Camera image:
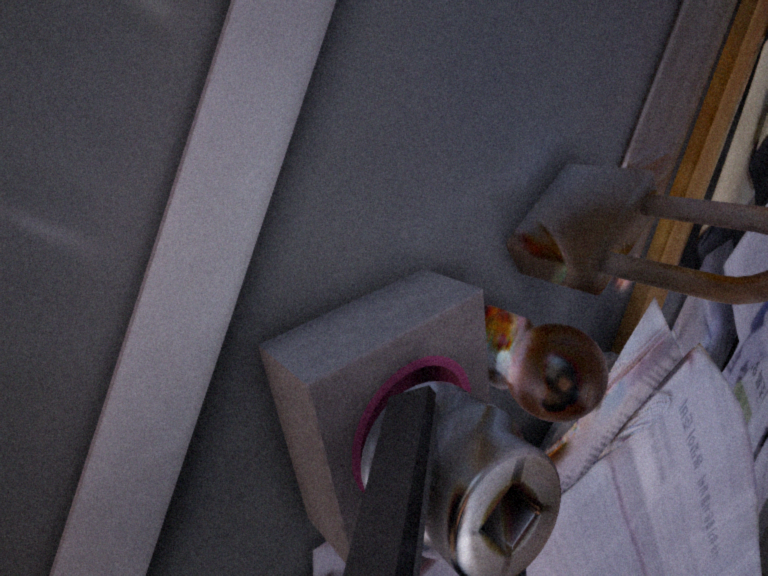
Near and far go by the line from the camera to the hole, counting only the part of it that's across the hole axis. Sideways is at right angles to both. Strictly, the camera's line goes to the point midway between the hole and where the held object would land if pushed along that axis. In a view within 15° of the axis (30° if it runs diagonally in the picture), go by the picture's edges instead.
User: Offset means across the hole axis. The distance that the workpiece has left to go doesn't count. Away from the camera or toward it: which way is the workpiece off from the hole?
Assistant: toward
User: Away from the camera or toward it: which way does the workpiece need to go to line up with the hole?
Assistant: away
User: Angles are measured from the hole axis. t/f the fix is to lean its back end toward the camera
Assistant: false
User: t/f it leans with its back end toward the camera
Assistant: true
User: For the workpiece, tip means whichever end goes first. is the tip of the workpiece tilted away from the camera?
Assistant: yes
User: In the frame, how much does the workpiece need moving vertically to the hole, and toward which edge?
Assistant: 3.5 mm, toward the top edge
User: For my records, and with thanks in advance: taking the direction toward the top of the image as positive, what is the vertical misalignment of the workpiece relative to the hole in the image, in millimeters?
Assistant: -3.5 mm
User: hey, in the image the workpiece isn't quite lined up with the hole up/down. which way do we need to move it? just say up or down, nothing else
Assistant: up
